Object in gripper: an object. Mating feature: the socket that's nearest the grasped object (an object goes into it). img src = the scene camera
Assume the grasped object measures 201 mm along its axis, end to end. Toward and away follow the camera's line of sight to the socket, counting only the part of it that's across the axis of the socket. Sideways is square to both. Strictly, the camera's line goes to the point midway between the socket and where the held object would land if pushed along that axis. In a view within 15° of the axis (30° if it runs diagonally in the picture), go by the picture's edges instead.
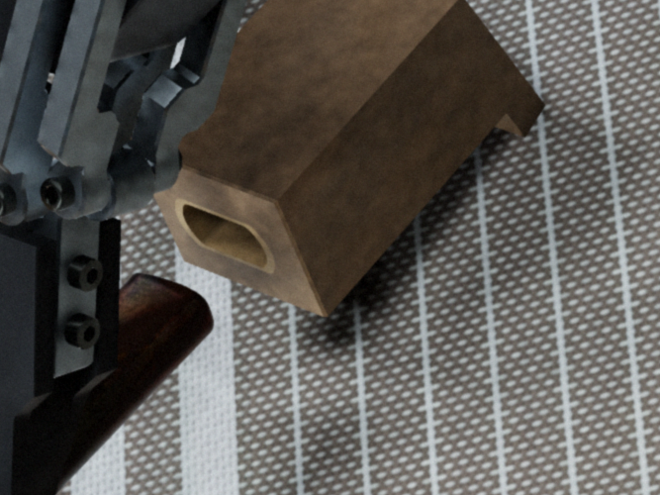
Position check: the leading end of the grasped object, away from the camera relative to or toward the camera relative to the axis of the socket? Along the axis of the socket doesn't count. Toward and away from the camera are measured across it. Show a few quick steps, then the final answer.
Leading end at x=180, y=294, socket at x=224, y=235
Gap along the axis ≈ 9.3 mm
Pushed straight in, it lands at x=213, y=258
Its miss has a component of 24.4 px away from the camera
Scale that way ≈ 2.32 px/mm
Offset = 24.4 / 2.32 = 10.5 mm
=> away
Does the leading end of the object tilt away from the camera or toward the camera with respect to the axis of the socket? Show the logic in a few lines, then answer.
If it were straight, the object would be seen about 67° from end-on
It's seen about 61° from end-on
Its tail end leans 67 - 61 = 6° toward the camera, so its leading end points away from the camera
=> away
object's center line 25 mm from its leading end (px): x=92, y=387
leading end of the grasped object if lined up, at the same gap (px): x=191, y=272
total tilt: 6°
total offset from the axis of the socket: 10.6 mm
